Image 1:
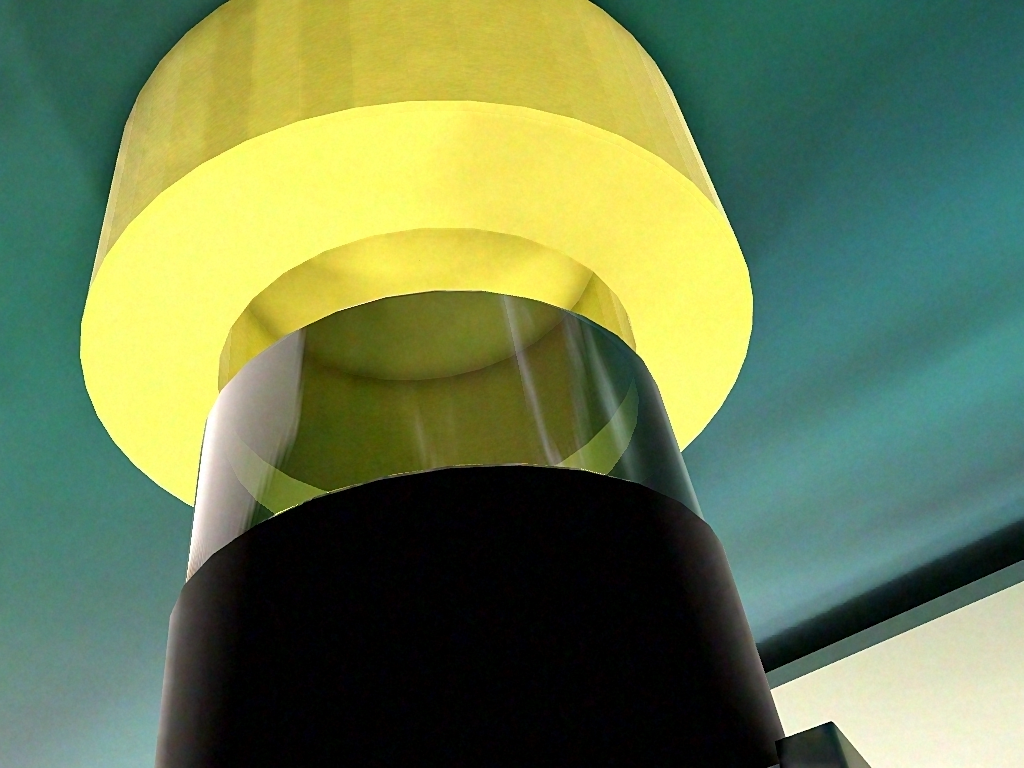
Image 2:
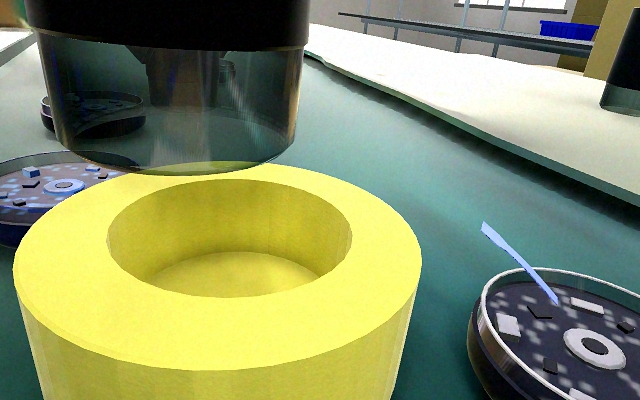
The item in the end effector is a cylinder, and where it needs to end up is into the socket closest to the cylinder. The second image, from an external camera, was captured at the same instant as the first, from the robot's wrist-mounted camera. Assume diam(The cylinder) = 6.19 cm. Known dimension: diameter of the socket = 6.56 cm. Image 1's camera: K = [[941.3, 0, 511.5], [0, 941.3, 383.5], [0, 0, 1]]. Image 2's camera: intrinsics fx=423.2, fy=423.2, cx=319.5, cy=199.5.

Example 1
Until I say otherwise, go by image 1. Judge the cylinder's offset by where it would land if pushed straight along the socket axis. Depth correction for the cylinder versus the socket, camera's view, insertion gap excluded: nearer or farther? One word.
farther
